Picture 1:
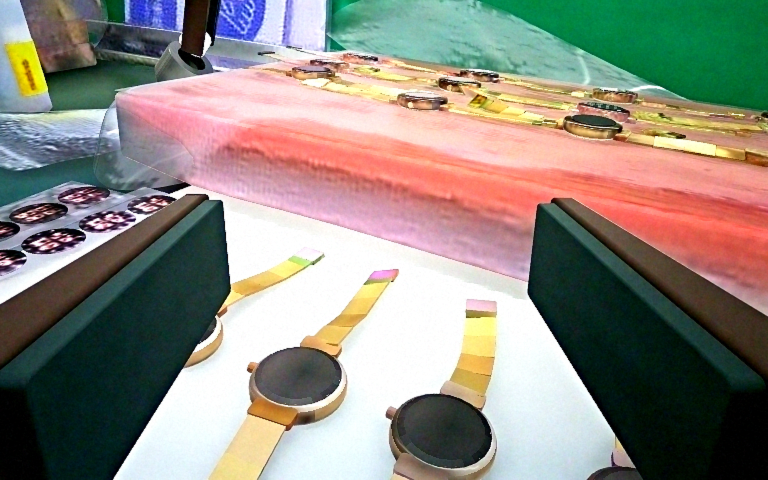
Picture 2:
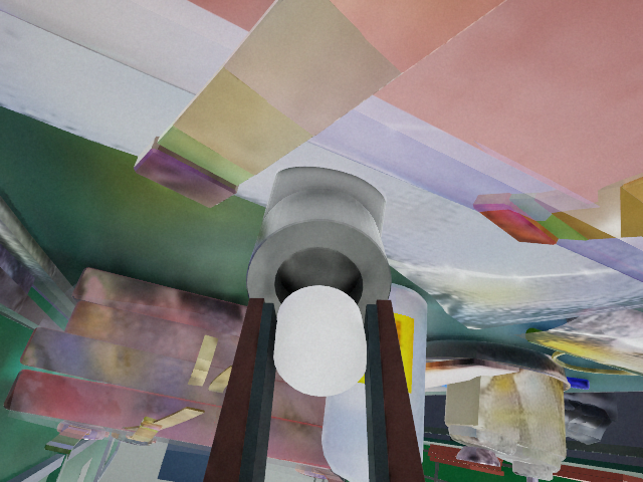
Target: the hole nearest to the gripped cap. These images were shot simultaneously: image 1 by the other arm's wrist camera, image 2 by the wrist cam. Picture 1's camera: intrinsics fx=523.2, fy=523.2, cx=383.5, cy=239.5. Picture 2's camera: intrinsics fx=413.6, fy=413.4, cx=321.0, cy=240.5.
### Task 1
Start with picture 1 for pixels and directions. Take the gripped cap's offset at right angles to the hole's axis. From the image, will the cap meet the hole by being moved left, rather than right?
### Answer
No
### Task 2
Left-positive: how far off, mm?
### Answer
7 mm
